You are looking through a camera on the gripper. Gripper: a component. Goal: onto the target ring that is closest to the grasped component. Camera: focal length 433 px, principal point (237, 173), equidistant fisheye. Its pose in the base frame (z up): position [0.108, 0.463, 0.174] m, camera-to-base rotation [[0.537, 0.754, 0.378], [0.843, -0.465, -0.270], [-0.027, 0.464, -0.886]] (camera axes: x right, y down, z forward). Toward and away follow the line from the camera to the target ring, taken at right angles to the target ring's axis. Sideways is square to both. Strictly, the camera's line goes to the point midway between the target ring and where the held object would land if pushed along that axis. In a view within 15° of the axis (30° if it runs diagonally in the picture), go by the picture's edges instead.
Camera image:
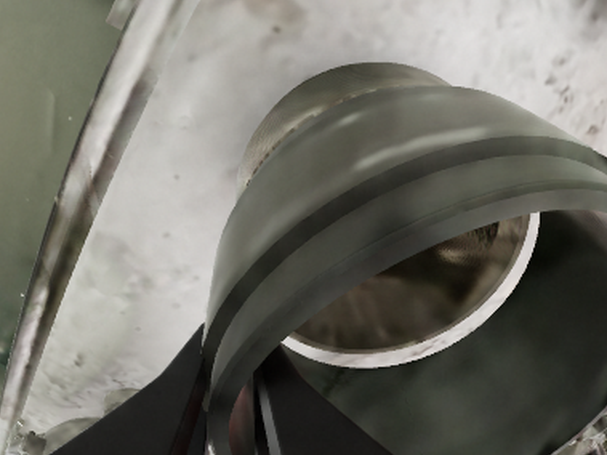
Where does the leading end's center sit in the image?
(402, 260)
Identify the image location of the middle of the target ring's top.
(398, 256)
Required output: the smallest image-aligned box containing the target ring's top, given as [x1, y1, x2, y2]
[240, 105, 531, 355]
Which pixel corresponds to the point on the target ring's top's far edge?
(432, 340)
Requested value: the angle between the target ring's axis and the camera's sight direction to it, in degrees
43
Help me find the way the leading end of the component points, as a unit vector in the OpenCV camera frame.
[0.04, -0.40, 0.91]
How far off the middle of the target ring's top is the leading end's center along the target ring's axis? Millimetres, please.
10.7 mm
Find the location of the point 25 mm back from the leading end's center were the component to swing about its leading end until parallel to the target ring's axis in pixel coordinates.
(425, 313)
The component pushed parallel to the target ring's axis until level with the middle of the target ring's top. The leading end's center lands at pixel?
(394, 241)
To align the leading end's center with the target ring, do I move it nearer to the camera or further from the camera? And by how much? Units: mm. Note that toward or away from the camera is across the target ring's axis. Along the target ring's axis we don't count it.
7.6 mm further
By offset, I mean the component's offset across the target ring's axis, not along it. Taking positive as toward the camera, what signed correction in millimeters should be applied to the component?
-7.6 mm
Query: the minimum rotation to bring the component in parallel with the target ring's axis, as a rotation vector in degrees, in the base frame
[1, 4, 0]
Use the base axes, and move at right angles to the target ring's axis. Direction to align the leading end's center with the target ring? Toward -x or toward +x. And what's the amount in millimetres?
7.6 mm +x
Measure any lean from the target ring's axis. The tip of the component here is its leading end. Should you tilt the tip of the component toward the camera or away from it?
toward
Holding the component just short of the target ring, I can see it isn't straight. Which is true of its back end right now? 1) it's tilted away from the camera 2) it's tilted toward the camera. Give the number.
2
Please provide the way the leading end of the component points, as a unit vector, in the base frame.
[0.06, -0.02, -1.00]
